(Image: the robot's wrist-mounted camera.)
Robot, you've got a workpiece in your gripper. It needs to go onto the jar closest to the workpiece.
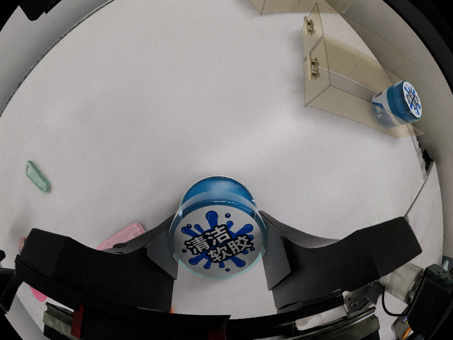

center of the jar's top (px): [218, 216]
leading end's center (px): [217, 233]
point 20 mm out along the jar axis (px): [218, 222]
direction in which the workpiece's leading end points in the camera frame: [-0.05, -0.21, 0.98]
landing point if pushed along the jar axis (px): [217, 228]
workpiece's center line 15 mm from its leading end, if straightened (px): [217, 240]
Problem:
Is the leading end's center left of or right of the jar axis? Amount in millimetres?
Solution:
left, 0.4 mm
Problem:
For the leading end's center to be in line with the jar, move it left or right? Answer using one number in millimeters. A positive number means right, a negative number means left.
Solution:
0.4
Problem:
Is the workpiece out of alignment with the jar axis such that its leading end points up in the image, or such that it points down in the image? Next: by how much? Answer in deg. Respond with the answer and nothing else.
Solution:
up, 14°
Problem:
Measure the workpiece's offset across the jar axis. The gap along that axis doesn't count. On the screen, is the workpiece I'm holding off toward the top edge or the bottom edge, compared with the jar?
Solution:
bottom
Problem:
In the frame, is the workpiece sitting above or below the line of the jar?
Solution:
Below
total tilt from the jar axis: 14°
